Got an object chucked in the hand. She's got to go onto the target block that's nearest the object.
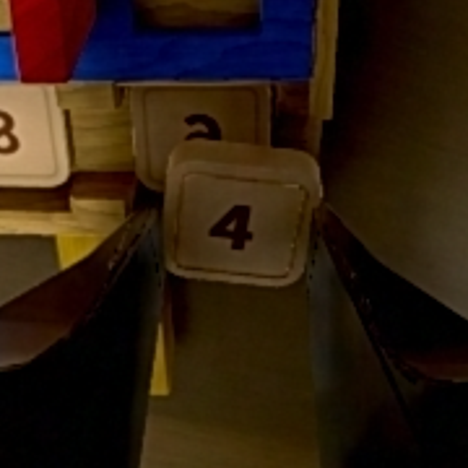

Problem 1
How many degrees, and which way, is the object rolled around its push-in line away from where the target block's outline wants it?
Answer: 8° clockwise.
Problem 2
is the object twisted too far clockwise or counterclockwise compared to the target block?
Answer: clockwise
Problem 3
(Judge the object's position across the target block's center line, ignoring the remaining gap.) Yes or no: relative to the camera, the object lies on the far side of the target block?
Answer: Yes
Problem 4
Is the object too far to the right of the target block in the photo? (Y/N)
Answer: Y
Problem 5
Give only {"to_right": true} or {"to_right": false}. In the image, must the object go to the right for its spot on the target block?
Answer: {"to_right": false}
